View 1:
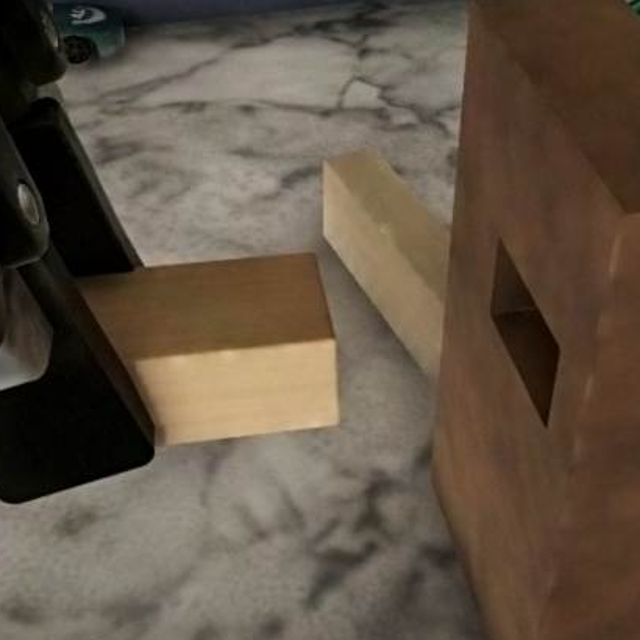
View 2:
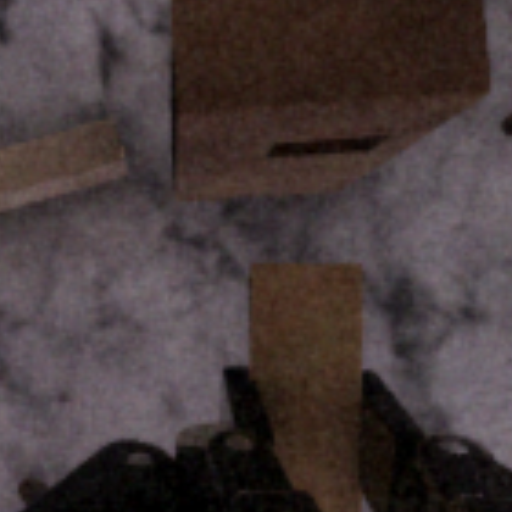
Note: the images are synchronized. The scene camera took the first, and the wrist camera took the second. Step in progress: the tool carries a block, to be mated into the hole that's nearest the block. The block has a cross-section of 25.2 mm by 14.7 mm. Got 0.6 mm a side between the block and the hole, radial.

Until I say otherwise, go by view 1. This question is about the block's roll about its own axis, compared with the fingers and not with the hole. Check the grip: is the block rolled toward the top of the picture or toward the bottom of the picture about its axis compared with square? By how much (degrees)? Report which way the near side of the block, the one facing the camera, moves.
up, 10°
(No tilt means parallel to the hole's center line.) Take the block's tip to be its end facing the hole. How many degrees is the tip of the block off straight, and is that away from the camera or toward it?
4°, toward the camera
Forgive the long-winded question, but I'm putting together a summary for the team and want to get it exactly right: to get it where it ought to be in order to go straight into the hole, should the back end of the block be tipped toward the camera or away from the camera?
Toward
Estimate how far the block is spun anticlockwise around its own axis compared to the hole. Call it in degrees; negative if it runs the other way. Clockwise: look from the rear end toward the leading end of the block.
9
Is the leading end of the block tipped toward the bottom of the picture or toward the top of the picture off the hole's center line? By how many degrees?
down, 2°
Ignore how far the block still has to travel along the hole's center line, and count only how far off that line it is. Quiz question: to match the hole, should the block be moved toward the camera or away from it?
Toward it
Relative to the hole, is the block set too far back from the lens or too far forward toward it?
Too far back from the lens, 5.7 mm.
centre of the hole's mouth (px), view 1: [521, 329]
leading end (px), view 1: [327, 334]
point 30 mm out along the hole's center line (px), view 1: [322, 359]
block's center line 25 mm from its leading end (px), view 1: [153, 352]
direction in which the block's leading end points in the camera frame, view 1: [0.98, -0.09, 0.18]
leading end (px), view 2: [304, 265]
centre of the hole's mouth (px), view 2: [324, 147]
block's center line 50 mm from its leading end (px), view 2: [302, 474]
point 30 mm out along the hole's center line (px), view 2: [333, 271]
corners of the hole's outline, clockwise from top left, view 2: [274, 143], [391, 135], [370, 151], [264, 158]
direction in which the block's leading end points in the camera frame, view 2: [0.02, -1.00, 0.04]
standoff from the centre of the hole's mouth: 28.0 mm
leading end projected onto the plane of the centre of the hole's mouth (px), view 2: [296, 150]
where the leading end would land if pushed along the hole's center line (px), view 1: [506, 308]
